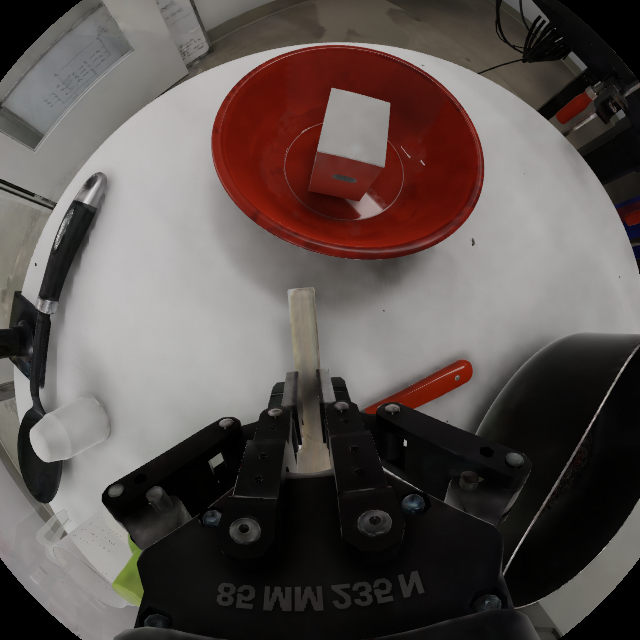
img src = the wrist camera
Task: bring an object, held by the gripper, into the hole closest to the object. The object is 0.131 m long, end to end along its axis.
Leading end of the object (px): (300, 288)
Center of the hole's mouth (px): (344, 178)
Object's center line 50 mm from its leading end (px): (309, 384)
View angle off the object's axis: 85°
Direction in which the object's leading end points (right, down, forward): [-0.09, -1.00, -0.04]
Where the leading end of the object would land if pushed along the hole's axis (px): (323, 167)
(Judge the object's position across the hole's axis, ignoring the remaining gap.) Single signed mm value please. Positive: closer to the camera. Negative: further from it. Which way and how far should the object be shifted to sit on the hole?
-9
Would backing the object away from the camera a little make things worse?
No
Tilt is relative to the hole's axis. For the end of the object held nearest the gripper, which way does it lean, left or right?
right
